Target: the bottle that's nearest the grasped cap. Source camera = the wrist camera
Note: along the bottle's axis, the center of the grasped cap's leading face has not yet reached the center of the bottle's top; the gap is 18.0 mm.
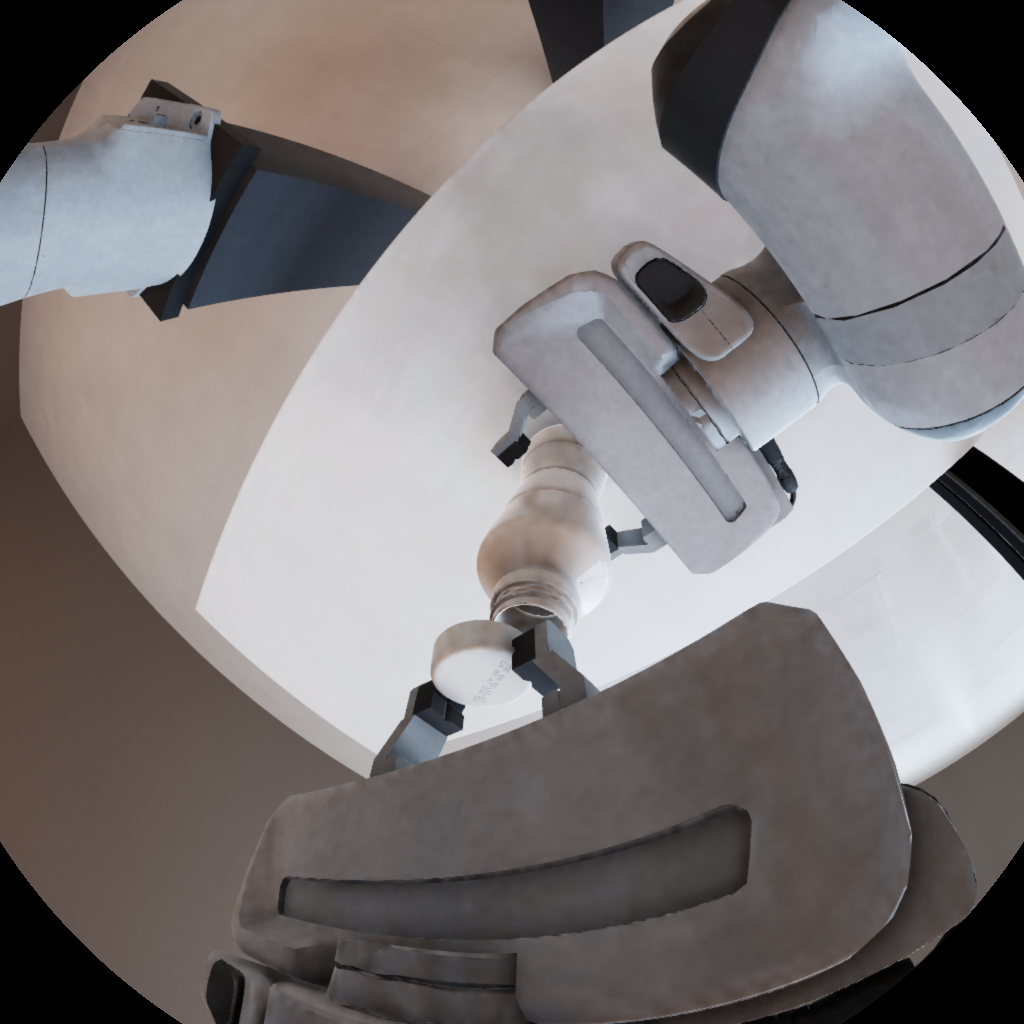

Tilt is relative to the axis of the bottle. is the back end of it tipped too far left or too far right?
right

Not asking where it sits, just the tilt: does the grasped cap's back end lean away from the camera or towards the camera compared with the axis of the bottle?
Towards

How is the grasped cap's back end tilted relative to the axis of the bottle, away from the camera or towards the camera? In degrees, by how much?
Towards, 4°

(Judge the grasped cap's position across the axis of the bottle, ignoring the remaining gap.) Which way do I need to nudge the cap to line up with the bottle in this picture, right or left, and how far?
Right, 15.7 mm

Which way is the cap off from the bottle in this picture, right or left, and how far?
Left, 15.7 mm

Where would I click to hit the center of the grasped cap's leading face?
(483, 654)

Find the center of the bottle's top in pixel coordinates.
(530, 632)

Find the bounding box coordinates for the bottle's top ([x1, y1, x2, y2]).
[490, 602, 570, 657]

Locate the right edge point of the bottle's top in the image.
(568, 641)

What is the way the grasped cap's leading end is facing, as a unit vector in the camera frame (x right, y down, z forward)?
[-0.03, -0.48, 0.88]

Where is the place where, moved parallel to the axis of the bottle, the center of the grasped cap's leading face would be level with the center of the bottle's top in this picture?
(493, 622)

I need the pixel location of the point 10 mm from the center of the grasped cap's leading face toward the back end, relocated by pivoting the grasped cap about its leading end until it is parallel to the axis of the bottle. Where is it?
(476, 674)

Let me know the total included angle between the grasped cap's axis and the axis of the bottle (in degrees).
13°
